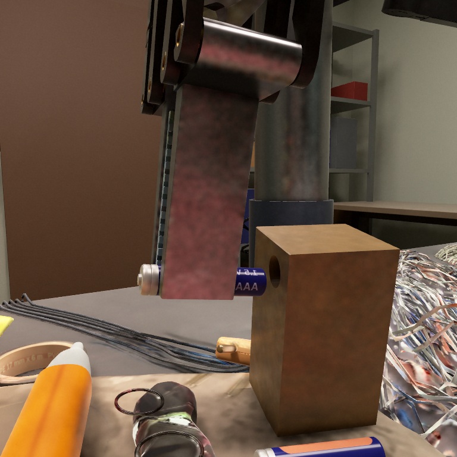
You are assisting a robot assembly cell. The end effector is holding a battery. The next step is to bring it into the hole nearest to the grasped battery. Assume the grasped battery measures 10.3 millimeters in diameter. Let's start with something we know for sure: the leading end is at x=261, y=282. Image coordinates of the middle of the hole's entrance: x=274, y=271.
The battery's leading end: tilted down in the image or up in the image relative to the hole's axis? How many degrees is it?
Down, 5°

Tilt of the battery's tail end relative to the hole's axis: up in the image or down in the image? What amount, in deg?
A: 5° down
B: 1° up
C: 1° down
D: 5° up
D

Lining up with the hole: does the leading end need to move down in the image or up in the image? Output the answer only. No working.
Up

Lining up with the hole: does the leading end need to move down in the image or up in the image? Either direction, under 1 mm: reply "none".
Up

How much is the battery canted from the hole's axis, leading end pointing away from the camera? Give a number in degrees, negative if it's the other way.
7

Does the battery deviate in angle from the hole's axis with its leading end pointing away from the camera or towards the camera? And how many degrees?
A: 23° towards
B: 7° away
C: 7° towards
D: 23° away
B

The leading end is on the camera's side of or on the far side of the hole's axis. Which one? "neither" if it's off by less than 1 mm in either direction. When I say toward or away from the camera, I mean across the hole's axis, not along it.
Camera's side

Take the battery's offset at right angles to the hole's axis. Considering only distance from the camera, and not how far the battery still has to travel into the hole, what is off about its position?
It is too close to the camera
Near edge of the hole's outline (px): x=280, y=271
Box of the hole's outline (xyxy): [269, 255, 280, 288]
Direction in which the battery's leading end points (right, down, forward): [0.94, 0.06, 0.33]
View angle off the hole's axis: 70°
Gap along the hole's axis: 6.9 mm
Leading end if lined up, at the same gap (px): x=257, y=272
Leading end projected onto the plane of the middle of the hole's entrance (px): x=279, y=281
